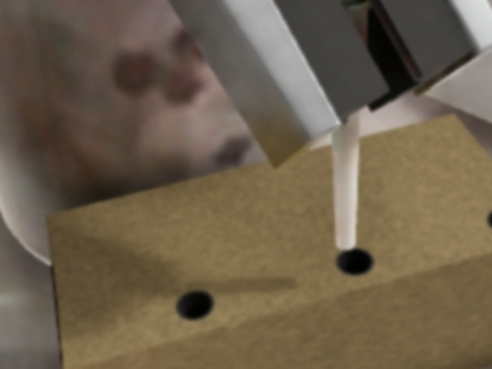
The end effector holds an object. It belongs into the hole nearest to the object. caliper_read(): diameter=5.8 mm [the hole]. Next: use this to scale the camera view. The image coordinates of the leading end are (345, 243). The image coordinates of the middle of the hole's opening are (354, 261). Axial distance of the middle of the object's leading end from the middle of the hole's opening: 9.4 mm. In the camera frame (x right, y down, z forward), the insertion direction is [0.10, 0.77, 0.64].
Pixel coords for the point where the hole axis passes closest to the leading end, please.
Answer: (353, 224)
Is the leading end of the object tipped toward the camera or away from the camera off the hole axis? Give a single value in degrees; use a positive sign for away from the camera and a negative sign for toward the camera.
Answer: 2
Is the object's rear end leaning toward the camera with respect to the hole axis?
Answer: Yes
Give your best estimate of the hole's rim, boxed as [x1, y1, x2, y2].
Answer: [338, 250, 371, 273]
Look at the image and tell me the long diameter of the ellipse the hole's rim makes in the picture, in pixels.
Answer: 33 px
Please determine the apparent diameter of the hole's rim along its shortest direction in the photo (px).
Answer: 24 px
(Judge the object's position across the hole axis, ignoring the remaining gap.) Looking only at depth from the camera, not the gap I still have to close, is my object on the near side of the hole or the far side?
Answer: It's on the near side.
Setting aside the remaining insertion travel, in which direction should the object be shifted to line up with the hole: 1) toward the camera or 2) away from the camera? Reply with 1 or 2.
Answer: 2
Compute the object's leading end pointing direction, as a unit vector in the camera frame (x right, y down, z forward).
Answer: [0.09, 0.74, 0.66]
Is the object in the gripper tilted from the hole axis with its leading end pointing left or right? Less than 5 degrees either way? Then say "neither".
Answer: neither
